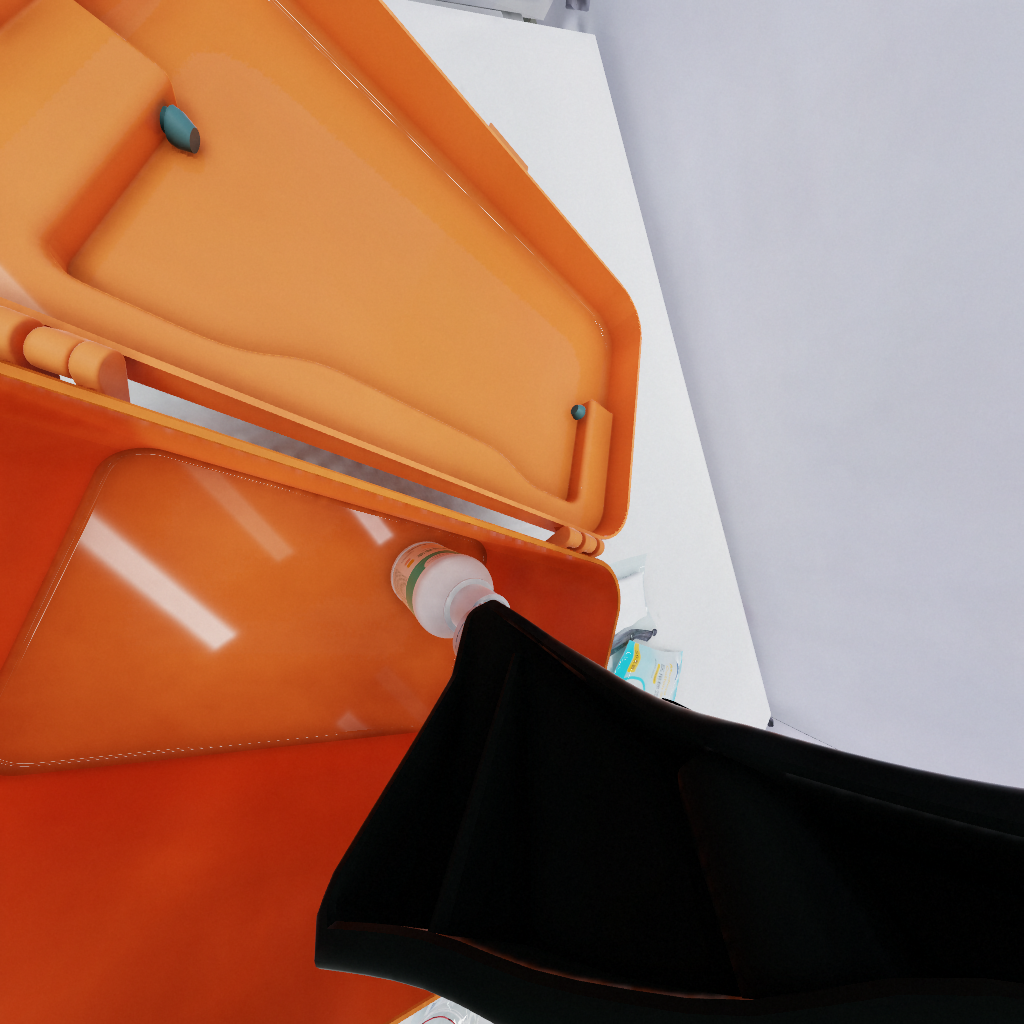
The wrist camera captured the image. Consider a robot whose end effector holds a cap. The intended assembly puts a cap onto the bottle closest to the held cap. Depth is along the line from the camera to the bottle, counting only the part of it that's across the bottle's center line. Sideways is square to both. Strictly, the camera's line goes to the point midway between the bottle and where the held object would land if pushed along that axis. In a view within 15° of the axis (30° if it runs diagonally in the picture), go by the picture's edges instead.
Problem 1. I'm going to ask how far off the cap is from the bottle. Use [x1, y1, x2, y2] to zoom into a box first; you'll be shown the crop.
[410, 580, 540, 710]
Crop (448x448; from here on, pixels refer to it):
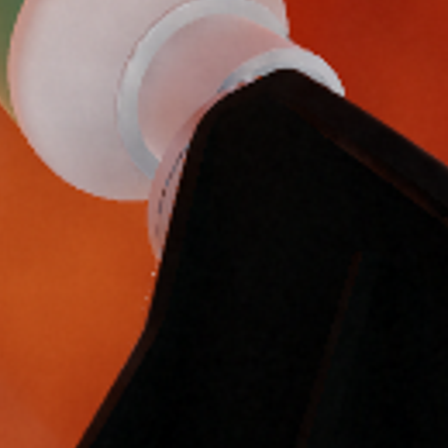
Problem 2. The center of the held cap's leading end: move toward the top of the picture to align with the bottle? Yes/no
Yes
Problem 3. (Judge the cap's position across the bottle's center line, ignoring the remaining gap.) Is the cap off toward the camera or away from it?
toward
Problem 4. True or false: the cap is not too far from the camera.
True
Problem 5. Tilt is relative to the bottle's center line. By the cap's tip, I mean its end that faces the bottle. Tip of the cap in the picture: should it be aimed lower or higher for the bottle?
lower
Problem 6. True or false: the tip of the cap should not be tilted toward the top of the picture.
True
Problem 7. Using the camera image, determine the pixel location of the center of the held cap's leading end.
(256, 185)
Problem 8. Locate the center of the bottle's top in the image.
(275, 137)
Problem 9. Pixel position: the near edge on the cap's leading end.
(179, 128)
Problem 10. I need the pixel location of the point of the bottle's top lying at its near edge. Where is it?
(215, 90)
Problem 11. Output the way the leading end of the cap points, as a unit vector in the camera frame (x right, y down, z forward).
[-0.51, -0.12, 0.85]
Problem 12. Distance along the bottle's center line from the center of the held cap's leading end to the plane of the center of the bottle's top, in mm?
5.3 mm
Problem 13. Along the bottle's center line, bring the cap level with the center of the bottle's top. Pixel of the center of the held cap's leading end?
(236, 169)
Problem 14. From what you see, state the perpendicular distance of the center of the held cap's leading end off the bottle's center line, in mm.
6.2 mm
